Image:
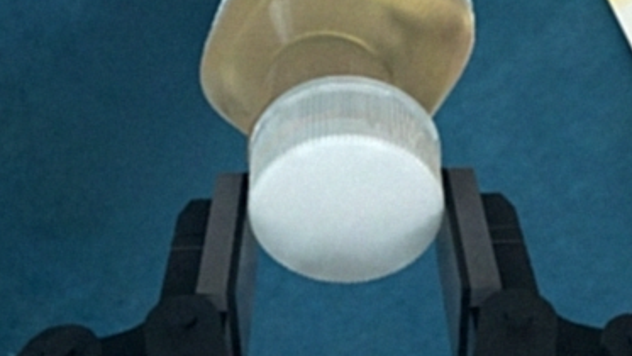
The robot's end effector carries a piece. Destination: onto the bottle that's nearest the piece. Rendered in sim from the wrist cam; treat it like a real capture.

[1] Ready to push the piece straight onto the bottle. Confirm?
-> No. Tilt the piece's tail end 4° left and 5° to the near side, pivoting on its leading end. Move the piece 4.5 mm left and 4.8 mm to the far side. Then push it straight on.
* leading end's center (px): (344, 154)
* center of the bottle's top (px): (322, 151)
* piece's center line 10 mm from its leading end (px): (345, 186)
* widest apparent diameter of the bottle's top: 153 px
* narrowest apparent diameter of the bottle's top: 129 px
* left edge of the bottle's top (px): (246, 143)
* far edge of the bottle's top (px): (316, 213)
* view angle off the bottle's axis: 33°
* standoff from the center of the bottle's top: 7.6 mm
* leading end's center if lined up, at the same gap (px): (320, 171)
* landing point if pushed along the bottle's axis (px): (346, 134)
